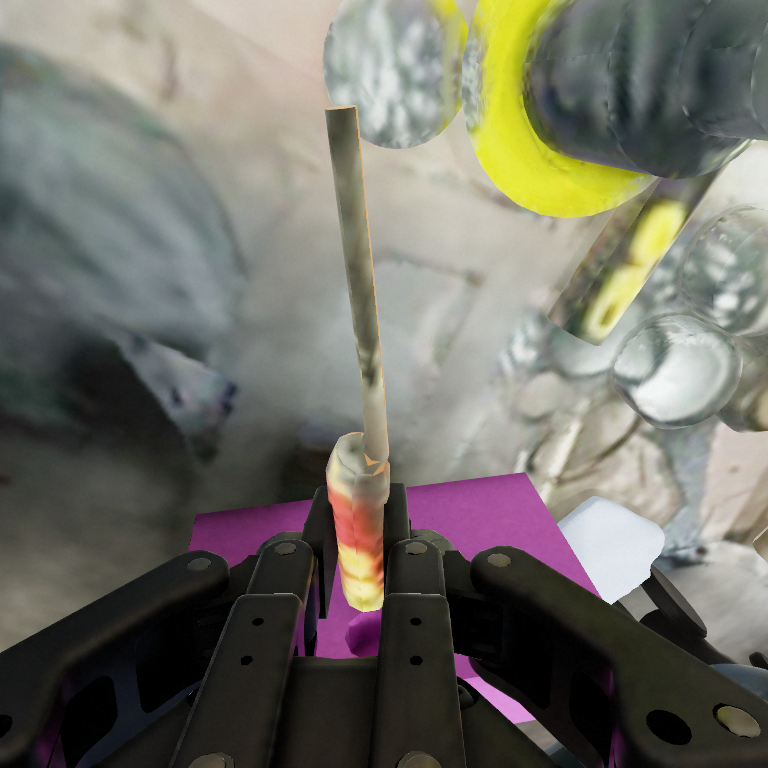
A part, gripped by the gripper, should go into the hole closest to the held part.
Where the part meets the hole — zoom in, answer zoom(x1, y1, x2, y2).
zoom(210, 430, 490, 710)
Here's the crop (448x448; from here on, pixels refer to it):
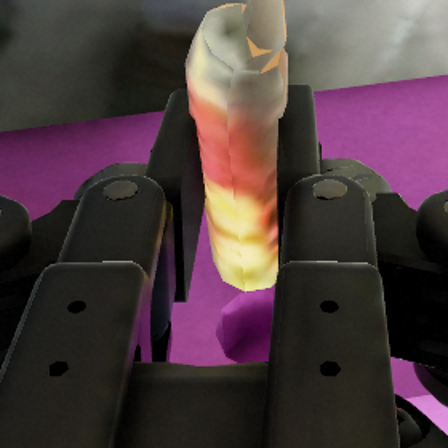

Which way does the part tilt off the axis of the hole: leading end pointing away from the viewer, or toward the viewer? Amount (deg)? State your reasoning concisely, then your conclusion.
If it were straight, the part would be seen about 38° from end-on
It's seen about 30° from end-on
Its back end leans 38 - 30 = 8° toward the viewer, so its leading end points away from the viewer
Final answer: Away, 8°

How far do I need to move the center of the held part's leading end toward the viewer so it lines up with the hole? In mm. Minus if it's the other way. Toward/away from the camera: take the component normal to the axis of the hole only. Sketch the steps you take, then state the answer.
Leading end at (252, 253), hole at (256, 327)
Gap along the axis ≈ 23.8 mm
Pushed straight in, it lands at (257, 319)
Its miss has a component of 8.0 px away from the viewer
Scale that way ≈ 3.83 px/mm
Offset = 8.0 / 3.83 = 2.1 mm
Final answer: 2.1

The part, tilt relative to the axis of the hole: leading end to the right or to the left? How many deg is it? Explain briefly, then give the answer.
Leading end at (252, 253)
50 mm back along its center line: (237, 111)
If it were straight, that would be at (240, 83)
The difference has a component of 4.5 px to the left
At about 5.22 px/mm, that's 4.5 / 5.22 = 0.9 mm
Its back end leans asin(0.9 / 50) = 1° that way, so its leading end points to the right
Final answer: Right, 1°
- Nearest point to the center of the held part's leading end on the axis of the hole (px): (252, 261)
